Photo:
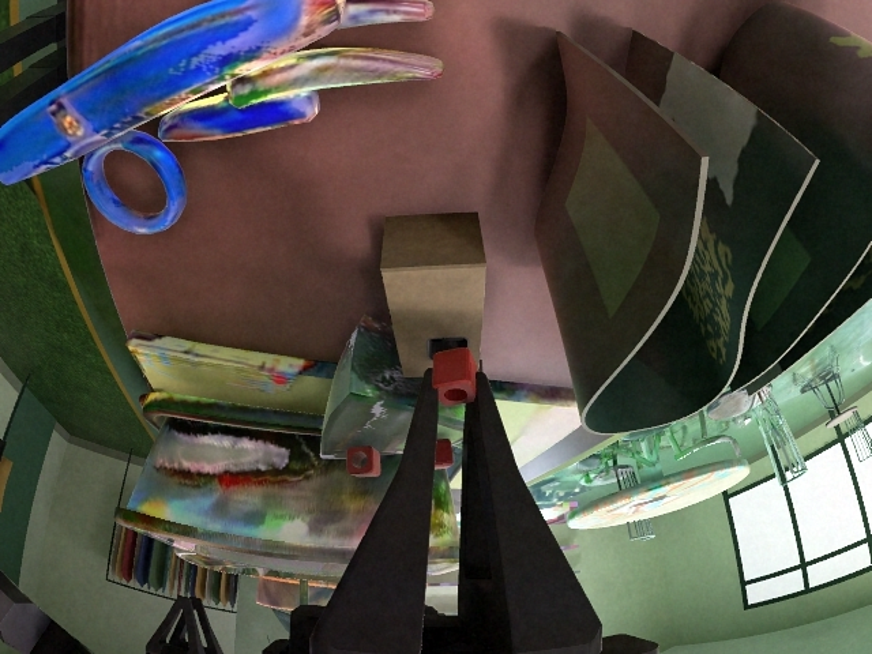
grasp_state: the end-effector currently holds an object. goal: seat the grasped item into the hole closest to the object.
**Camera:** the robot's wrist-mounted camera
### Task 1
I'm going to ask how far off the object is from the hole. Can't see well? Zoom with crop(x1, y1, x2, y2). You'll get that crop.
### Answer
crop(360, 290, 500, 430)
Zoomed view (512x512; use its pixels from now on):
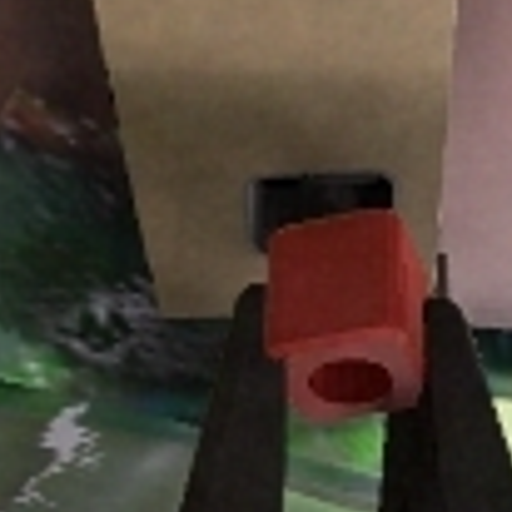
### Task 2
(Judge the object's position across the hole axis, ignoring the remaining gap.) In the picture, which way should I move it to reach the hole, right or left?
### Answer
left
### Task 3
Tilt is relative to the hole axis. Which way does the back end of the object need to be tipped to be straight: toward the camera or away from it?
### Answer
The back end needs to be tipped away from the camera.
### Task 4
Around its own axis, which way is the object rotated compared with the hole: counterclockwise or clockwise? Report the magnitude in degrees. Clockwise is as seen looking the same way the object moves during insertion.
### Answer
Counterclockwise, 17°
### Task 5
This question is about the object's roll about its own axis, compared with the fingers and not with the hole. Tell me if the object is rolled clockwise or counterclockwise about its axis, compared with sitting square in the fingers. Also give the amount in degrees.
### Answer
Counterclockwise, 25°
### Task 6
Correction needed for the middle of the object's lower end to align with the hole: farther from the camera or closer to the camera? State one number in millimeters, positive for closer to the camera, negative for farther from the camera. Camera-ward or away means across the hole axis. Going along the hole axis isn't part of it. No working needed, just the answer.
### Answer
-2
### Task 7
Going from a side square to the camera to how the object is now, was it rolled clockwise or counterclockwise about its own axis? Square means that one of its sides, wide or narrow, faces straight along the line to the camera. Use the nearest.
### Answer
Counterclockwise
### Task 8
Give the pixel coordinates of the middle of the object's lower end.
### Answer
[348, 253]
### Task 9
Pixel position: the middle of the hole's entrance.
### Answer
[321, 216]
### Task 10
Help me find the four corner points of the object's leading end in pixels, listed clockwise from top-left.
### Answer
[260, 226], [396, 198], [432, 279], [305, 304]
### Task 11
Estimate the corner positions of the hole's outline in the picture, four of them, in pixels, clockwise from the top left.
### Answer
[246, 179], [393, 171], [391, 251], [255, 257]
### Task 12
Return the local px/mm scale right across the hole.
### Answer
12.3
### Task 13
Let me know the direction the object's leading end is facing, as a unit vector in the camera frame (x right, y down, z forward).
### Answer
[0.02, -0.74, 0.67]
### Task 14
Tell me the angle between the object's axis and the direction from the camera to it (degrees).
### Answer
52°
